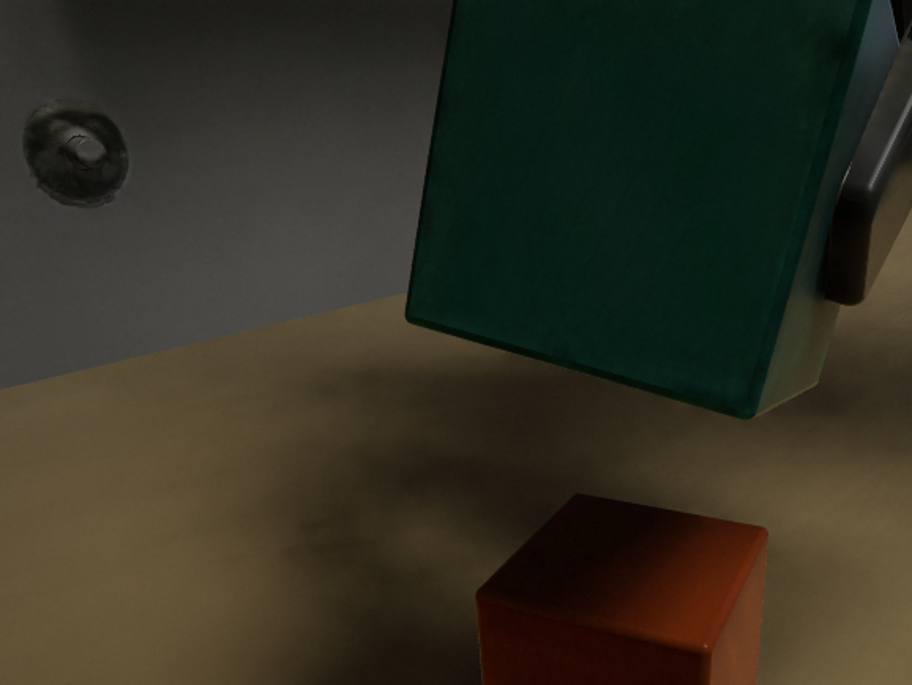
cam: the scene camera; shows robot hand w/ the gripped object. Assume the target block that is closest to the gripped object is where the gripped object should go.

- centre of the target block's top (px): (630,555)
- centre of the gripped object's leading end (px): (630,359)
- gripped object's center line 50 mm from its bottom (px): (709,5)
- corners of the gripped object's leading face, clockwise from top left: (397,322), (557,319), (819,389), (750,424)
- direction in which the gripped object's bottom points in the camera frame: [-0.21, 0.94, 0.25]
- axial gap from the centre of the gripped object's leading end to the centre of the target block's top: 34.5 mm
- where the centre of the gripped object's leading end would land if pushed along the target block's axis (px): (631,554)
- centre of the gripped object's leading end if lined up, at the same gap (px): (630,360)
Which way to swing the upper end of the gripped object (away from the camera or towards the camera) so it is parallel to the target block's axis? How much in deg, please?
towards, 9°
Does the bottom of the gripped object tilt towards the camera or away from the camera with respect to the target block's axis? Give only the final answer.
towards
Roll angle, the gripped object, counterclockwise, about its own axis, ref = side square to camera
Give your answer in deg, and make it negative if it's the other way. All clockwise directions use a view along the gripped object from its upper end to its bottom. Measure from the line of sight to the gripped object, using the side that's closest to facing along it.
-20
